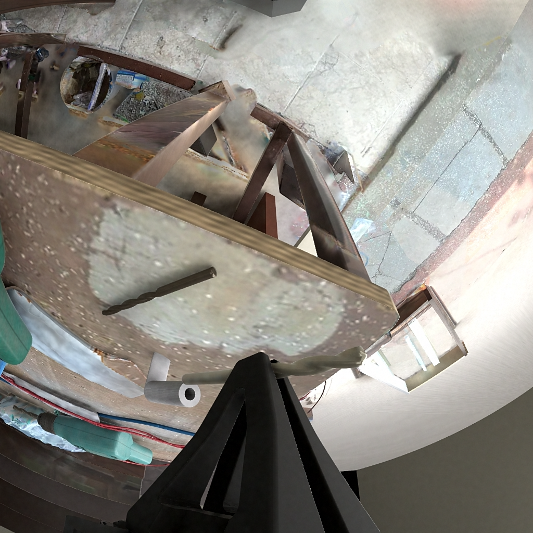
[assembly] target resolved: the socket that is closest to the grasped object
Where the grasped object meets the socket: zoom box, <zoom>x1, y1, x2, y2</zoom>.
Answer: <zoom>140, 340, 240, 440</zoom>
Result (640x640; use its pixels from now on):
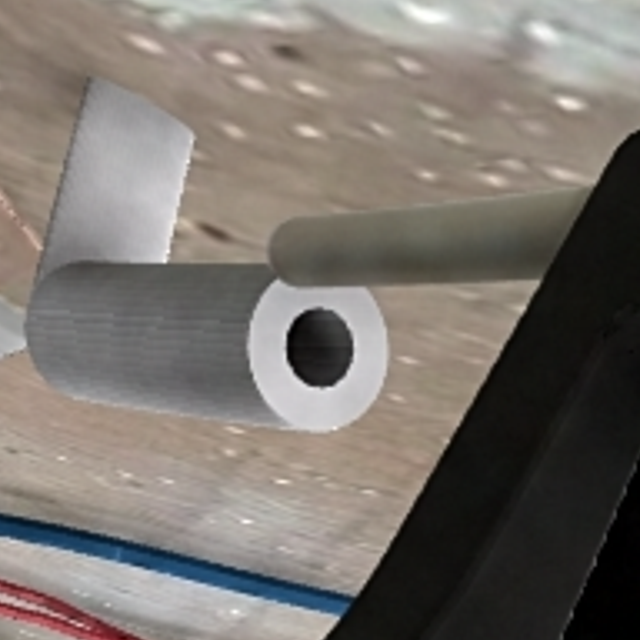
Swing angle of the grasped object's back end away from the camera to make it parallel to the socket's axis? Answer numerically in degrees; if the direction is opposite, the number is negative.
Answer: 5
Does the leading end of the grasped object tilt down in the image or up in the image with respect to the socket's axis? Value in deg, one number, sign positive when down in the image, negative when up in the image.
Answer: 1
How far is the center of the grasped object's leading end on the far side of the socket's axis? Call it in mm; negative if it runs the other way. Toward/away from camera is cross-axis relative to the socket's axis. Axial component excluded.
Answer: -5
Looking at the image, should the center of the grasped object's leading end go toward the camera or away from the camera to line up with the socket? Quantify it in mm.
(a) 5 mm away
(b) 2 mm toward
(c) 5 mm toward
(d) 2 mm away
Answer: a
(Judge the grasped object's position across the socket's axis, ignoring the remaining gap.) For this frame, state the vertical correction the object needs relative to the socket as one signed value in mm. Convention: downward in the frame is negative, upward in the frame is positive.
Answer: -8 mm
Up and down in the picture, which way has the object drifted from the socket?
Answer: Up
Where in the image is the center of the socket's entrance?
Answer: [320, 347]
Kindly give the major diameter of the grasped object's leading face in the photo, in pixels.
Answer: 73 px
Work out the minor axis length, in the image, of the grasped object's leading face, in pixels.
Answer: 63 px
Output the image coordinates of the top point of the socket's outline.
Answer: [319, 306]
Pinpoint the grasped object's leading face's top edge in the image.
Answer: [297, 215]
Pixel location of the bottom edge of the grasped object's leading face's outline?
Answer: [298, 288]
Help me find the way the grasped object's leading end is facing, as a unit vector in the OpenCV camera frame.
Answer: [-0.71, 0.35, 0.61]
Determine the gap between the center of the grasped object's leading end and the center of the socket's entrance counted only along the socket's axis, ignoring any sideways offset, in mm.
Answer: 5 mm
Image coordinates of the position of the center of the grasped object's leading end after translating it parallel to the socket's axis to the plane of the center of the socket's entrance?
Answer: [267, 252]
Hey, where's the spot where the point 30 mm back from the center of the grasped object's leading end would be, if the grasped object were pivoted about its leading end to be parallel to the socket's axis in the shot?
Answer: [536, 244]
